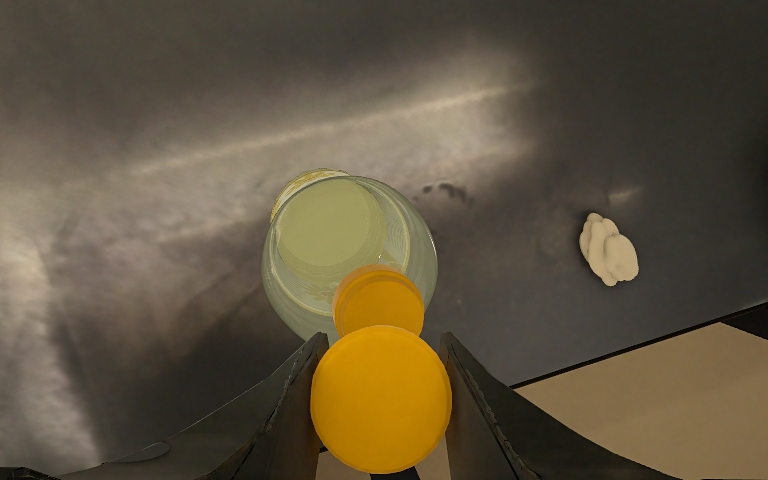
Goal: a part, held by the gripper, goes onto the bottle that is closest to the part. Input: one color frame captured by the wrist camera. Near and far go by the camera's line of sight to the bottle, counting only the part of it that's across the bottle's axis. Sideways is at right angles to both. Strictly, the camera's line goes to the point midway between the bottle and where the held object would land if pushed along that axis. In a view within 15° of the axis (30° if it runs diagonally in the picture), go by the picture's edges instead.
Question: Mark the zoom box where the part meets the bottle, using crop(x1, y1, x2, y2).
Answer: crop(230, 220, 490, 480)
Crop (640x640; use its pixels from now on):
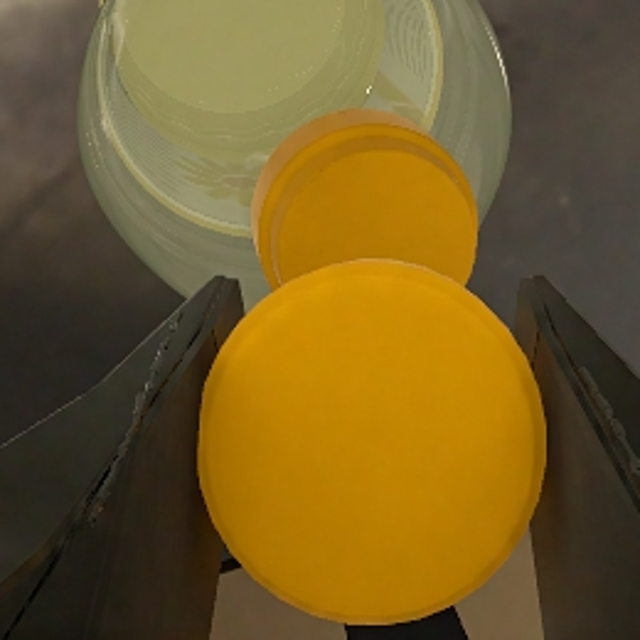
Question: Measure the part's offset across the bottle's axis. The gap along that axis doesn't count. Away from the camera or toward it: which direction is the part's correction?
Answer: Toward the camera.
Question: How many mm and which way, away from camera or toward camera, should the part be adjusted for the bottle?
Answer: 2.0 mm toward the camera.
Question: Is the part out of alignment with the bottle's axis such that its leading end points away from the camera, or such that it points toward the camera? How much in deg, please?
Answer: away, 22°
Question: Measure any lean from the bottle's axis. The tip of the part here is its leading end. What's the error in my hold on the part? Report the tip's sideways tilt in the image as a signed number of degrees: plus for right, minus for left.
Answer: 3°
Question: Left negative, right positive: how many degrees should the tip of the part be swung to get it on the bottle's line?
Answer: -3°
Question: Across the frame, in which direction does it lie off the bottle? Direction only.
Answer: left
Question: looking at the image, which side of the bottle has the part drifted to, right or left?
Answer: left
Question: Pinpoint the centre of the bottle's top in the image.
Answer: (379, 249)
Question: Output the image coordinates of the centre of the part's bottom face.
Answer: (375, 418)
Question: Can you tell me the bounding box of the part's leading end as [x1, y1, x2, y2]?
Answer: [218, 258, 532, 584]
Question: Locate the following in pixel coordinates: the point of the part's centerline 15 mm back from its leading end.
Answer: (369, 441)
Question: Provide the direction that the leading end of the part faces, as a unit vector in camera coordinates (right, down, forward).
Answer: [0.03, 0.15, 0.99]
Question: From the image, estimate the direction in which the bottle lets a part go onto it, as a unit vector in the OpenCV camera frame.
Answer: [-0.19, -0.16, 0.97]
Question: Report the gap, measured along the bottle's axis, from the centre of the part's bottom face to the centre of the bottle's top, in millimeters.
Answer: 36.1 mm
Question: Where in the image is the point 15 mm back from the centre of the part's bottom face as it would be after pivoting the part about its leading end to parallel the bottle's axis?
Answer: (406, 491)
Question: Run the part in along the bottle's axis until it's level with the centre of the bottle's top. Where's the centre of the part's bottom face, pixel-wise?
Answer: (322, 295)
